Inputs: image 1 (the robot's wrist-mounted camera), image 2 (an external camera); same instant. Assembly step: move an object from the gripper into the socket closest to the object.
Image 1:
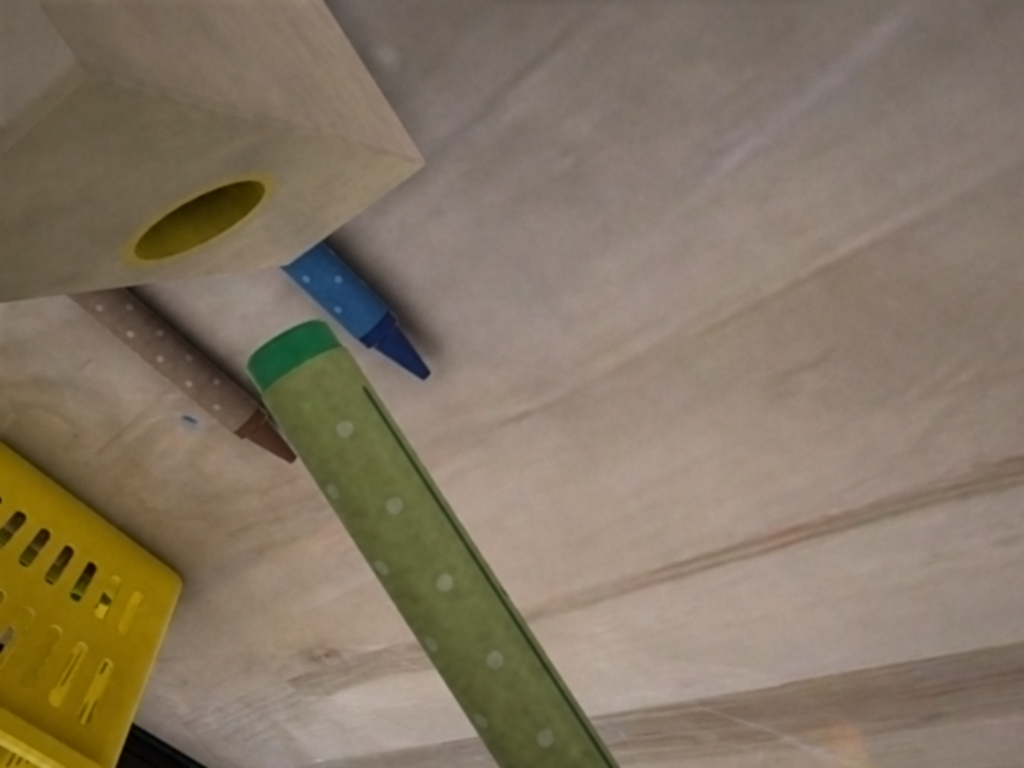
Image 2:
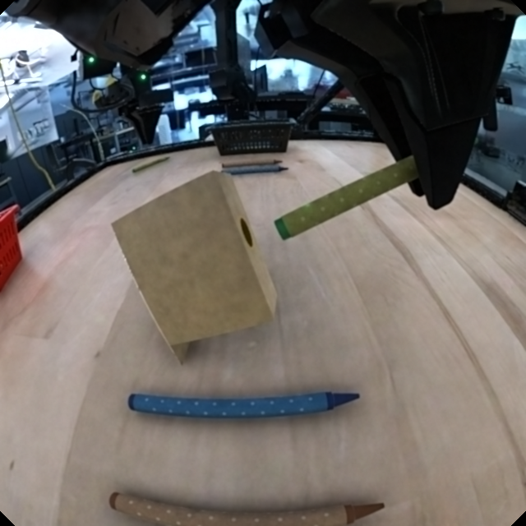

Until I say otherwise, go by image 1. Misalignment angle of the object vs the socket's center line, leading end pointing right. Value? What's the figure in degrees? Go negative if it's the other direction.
+1

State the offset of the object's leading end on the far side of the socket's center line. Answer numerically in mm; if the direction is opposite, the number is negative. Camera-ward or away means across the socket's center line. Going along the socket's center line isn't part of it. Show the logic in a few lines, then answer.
Image 1: leading end at (285, 342), socket at (202, 221)
Image 2: leading end at (278, 231), socket at (246, 232)
Let g be the gap along the axis, d the offset away from image 1's camera, and s the offset to the right in image 1
s ≈ 0.0 mm
In image 1 it looks 11.2 mm out along the axis: 0.96 g + 0.29 d = 11.2
In image 2 it looks 3.1 mm across the axis (down is positive): 0.93 d + 0.36 s = 3.1
Solving: g = 10.7 mm, d = 3.3 mm
=> +3.3

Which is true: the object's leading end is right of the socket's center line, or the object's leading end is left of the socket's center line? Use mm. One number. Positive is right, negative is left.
0.0

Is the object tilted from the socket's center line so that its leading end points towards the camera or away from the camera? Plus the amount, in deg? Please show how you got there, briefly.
Leading end at (285, 342)
30 mm back along its center line: (484, 650)
If it were straight, that would be at (483, 634)
The difference has a component of 17.1 px towards the camera
At about 4.47 px/mm, that's 17.1 / 4.47 = 3.8 mm
Its tail end leans asin(3.8 / 30) = 7° that way, so its leading end points away from the camera
=> away, 7°
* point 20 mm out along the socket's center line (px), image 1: (349, 438)
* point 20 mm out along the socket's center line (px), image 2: (301, 213)
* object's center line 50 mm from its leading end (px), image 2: (404, 171)
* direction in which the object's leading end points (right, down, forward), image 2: [-0.88, 0.43, 0.19]
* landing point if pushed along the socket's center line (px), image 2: (249, 241)
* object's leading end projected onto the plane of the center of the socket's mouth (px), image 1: (210, 231)

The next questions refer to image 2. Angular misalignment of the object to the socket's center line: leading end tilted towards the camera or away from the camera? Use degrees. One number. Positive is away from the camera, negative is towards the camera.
-1

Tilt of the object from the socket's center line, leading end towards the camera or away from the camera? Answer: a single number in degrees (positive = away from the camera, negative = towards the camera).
-1
